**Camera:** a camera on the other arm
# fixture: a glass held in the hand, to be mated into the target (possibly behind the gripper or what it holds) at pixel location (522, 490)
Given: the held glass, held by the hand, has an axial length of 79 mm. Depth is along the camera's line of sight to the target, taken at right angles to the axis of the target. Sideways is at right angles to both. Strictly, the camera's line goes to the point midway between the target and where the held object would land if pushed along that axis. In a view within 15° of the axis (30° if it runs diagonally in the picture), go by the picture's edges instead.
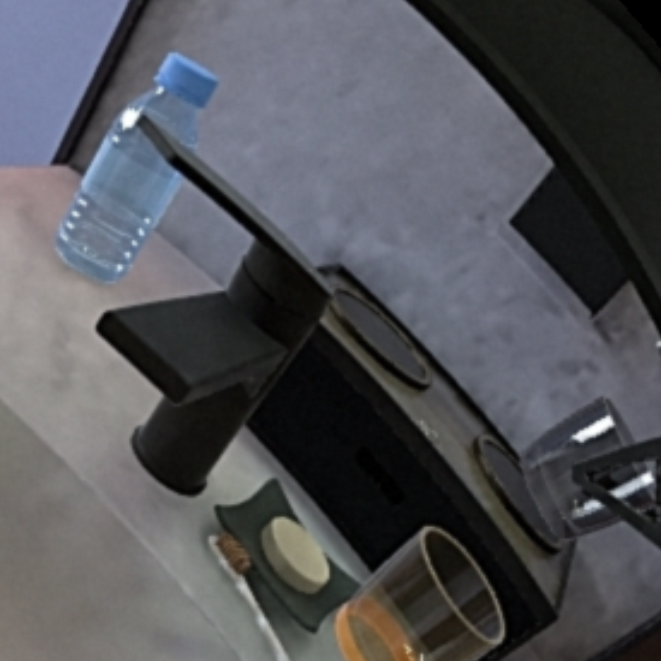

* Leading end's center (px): (543, 497)
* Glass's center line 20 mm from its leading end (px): (566, 484)
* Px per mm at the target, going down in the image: 1.5
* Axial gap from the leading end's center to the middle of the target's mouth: 14.5 mm
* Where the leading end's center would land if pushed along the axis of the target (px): (529, 509)

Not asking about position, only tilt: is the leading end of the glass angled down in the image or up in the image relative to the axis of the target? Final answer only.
Up

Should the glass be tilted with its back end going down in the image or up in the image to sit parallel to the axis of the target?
Up

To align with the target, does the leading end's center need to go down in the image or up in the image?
Up

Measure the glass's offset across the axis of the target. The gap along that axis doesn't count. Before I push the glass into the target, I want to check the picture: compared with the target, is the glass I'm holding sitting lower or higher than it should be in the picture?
lower
